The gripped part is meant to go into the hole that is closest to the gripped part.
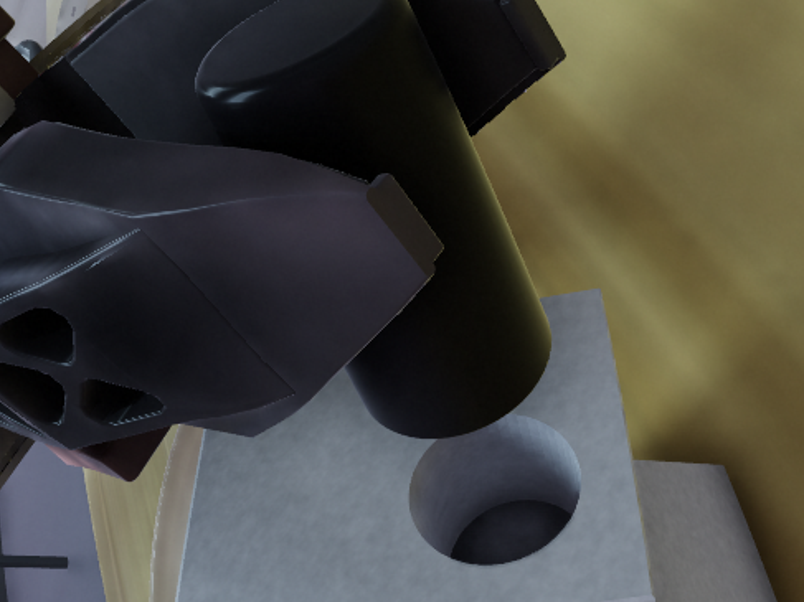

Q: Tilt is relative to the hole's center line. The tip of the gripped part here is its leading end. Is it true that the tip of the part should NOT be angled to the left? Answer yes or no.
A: no
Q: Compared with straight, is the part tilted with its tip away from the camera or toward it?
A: It's tilted with its tip toward the camera.
